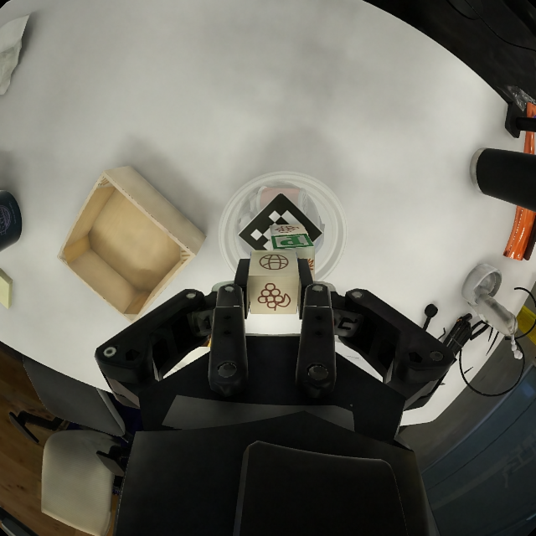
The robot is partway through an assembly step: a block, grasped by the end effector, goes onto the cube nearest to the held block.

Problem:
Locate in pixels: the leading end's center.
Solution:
(273,268)
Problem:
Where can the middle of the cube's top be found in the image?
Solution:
(294,267)
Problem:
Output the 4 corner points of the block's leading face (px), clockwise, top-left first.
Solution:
(251,249), (296,250), (293,286), (252,286)
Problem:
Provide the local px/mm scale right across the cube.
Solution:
1.4
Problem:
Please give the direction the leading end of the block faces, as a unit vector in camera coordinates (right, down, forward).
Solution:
[0.01, -0.55, 0.84]
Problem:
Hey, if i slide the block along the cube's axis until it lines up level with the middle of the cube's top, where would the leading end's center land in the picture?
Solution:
(272,265)
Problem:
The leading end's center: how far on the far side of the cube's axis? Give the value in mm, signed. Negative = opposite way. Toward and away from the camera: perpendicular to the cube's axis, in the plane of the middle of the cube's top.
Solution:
-5.3
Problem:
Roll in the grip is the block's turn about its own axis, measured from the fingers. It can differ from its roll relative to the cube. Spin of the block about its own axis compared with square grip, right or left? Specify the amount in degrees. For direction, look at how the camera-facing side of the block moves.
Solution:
right, 0.4°
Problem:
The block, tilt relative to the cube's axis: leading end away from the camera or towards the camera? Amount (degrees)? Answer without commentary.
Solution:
towards, 6.8°
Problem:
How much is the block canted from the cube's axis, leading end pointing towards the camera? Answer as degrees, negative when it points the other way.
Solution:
6.8
